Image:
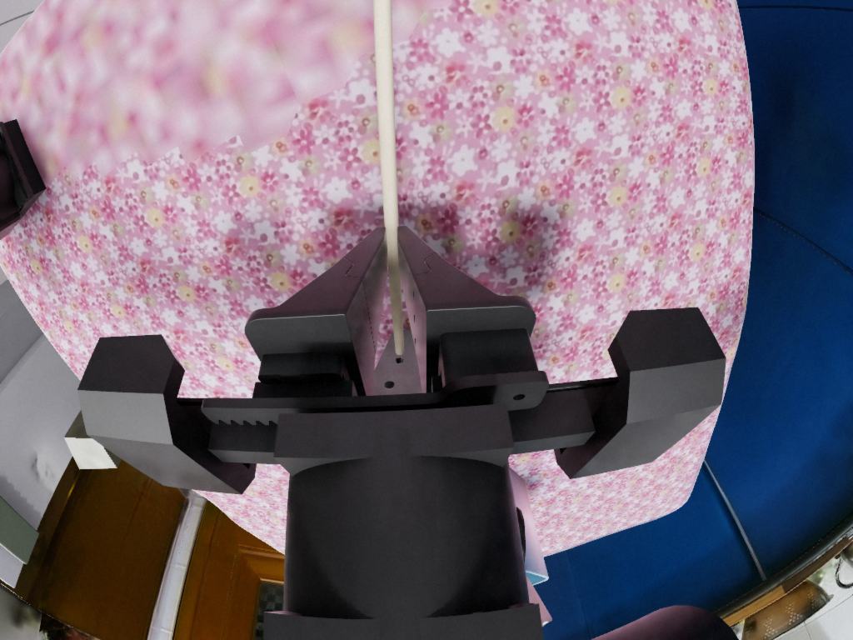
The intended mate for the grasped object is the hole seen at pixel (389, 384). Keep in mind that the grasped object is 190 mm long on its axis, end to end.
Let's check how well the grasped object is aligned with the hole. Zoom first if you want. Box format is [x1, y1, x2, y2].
[350, 290, 470, 410]
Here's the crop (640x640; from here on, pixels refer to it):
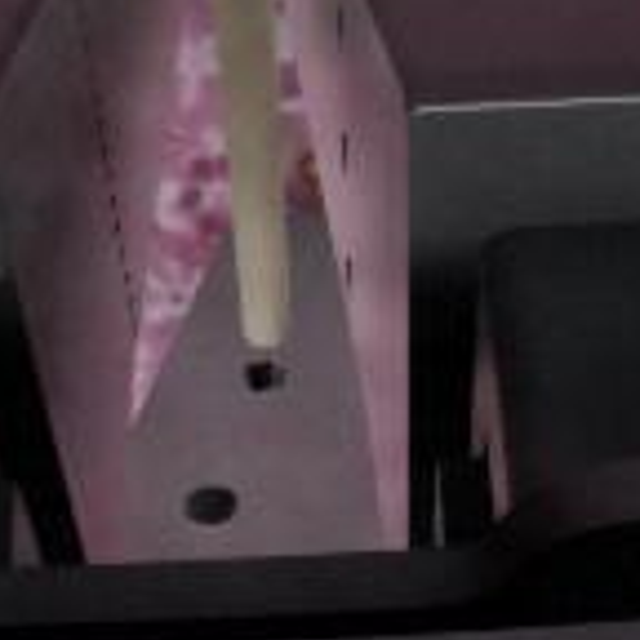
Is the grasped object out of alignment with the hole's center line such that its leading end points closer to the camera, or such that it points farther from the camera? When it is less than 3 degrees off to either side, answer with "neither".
neither
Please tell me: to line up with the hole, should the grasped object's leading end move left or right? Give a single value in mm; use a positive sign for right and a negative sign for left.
-7.2
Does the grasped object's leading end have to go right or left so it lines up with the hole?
Left
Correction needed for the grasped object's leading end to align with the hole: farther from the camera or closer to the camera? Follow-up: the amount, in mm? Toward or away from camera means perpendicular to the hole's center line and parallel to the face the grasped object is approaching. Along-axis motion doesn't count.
Closer, 1.7 mm
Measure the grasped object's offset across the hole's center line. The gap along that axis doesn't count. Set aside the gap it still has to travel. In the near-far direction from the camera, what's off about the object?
It's too far from the camera.
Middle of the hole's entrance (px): x=210, y=505
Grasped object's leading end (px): x=267, y=334
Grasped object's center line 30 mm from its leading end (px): x=248, y=67
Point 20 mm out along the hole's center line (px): x=192, y=351
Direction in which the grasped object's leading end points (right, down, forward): [0.01, 0.82, 0.57]
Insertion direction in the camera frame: [0.02, 0.83, 0.56]
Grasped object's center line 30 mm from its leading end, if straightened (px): x=245, y=64
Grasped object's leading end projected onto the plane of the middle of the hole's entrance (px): x=280, y=486
